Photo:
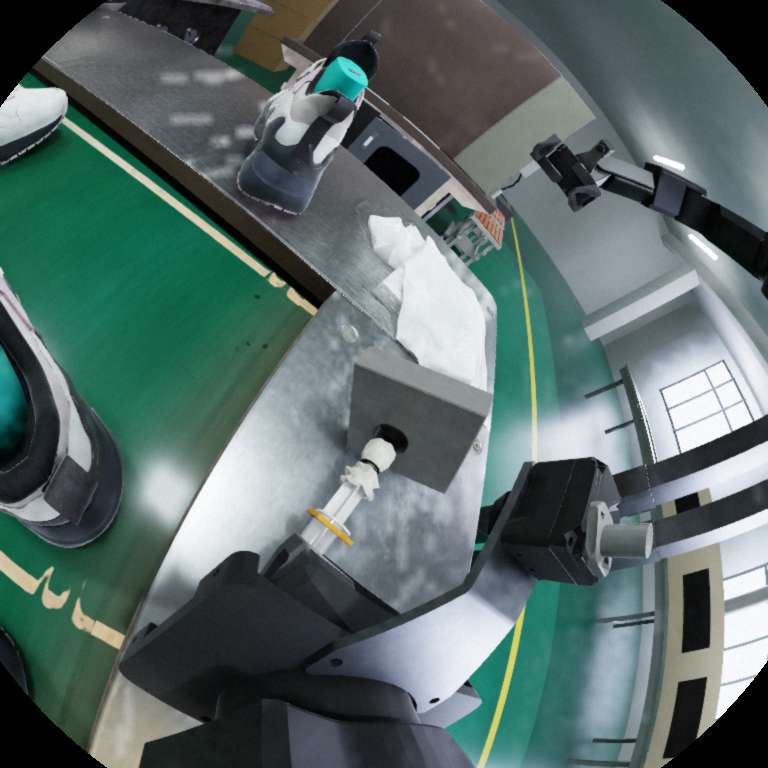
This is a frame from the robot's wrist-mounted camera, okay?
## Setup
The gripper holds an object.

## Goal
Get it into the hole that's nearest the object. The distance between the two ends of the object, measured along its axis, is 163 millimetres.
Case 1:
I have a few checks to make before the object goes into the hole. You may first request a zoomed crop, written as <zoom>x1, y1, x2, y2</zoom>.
<zoom>270, 360, 430, 520</zoom>
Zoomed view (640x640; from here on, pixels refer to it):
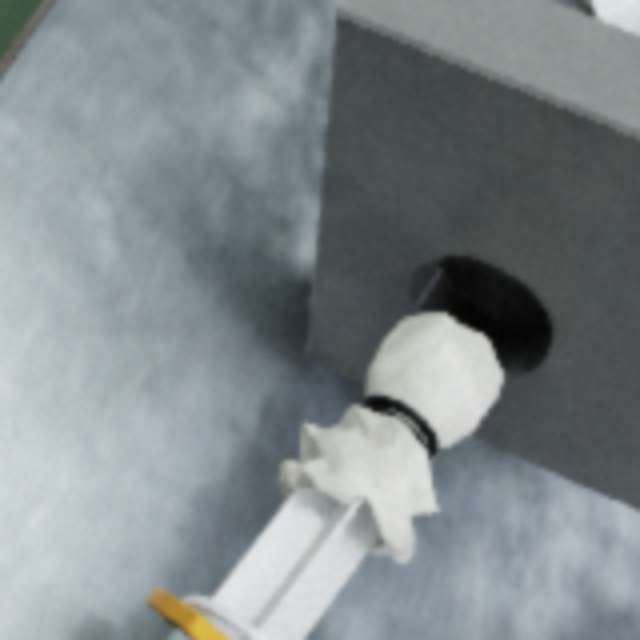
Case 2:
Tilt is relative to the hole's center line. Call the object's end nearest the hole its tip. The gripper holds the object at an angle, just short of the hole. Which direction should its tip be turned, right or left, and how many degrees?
Left, 4 degrees
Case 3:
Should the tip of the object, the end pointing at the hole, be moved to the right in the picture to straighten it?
No
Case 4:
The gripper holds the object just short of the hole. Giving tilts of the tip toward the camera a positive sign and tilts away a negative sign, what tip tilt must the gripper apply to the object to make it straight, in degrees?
-8°
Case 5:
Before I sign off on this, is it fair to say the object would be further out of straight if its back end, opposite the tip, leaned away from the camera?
Yes
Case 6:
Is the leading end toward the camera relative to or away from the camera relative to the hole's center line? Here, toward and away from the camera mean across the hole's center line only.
away
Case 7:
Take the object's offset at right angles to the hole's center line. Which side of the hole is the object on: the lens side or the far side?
the far side
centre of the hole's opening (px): (480, 317)
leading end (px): (466, 338)
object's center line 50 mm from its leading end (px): (282, 590)
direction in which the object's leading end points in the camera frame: [0.51, -0.61, 0.60]
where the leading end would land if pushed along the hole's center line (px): (474, 325)
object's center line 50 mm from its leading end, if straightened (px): (311, 589)
